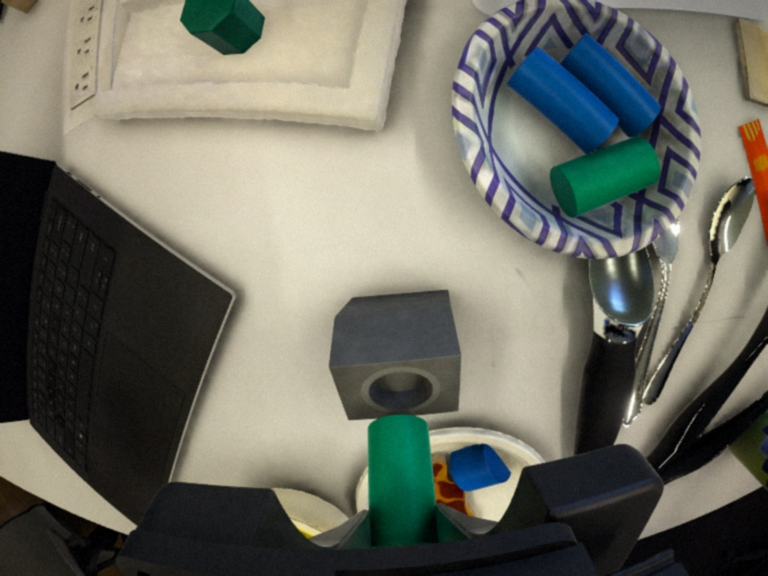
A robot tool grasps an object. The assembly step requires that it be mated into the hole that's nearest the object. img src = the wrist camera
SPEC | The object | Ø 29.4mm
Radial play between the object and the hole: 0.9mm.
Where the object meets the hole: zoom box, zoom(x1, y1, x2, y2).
zoom(290, 290, 550, 550)
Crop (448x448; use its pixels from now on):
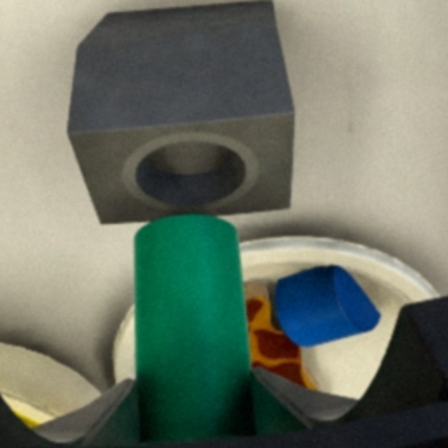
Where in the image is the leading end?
(185, 237)
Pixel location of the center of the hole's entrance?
(190, 175)
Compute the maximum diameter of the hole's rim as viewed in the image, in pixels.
111 px
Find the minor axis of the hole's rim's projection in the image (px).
64 px
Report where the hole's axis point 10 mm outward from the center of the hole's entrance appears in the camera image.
(192, 204)
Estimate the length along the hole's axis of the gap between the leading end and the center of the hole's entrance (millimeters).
13.9 mm
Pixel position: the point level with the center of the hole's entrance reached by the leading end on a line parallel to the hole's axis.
(184, 197)
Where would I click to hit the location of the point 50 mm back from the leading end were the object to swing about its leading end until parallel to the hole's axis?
(192, 407)
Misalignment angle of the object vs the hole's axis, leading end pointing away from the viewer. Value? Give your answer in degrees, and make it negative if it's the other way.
-4.8
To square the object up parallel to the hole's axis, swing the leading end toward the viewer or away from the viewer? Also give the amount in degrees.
away, 4.8°
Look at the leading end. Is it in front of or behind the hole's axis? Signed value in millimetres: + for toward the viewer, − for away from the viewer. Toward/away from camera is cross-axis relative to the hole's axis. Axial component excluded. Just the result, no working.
-10.8
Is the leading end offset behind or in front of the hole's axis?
behind
